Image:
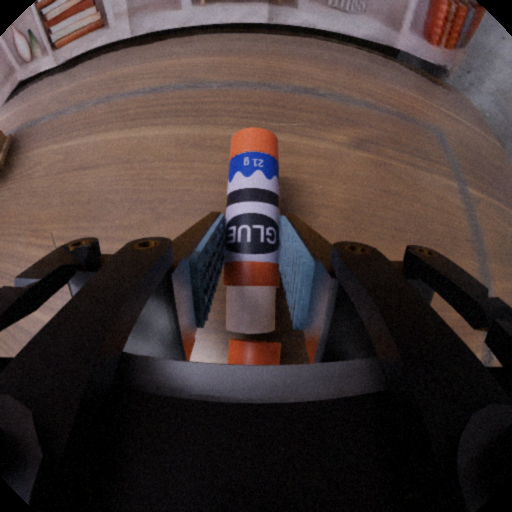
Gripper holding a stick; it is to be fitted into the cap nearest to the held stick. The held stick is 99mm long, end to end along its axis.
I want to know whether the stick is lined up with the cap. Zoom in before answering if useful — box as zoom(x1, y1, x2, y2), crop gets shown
zoom(120, 150, 320, 350)
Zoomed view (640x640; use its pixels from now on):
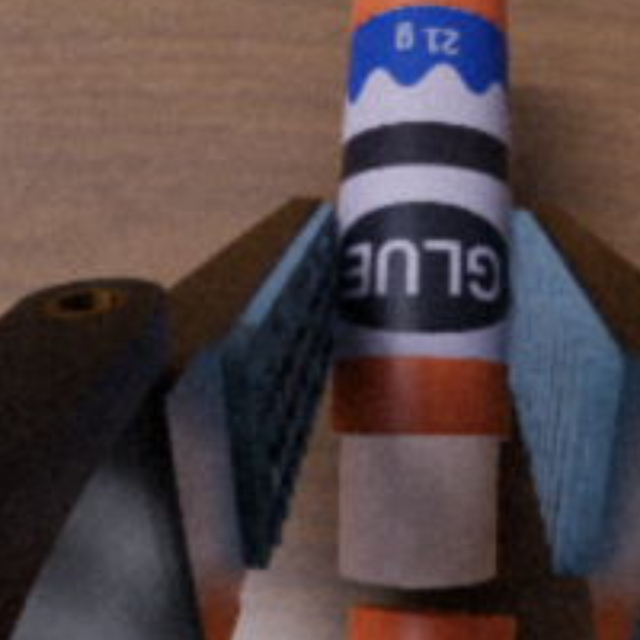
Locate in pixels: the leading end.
[417, 572]
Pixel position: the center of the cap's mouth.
[433, 612]
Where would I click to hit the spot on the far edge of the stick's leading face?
[418, 559]
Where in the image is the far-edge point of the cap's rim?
[432, 610]
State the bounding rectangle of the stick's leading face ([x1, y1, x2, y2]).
[339, 559, 494, 587]
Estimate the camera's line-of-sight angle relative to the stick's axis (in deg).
79°
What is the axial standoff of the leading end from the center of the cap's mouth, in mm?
6 mm
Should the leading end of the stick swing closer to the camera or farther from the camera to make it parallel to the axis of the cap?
closer
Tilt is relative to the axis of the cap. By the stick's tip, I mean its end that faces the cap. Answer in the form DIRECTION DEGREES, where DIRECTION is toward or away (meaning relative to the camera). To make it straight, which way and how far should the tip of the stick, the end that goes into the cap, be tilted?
toward 12
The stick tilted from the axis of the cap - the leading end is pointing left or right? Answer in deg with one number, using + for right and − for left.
4
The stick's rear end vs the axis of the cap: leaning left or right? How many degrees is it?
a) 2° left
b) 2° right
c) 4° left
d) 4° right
c
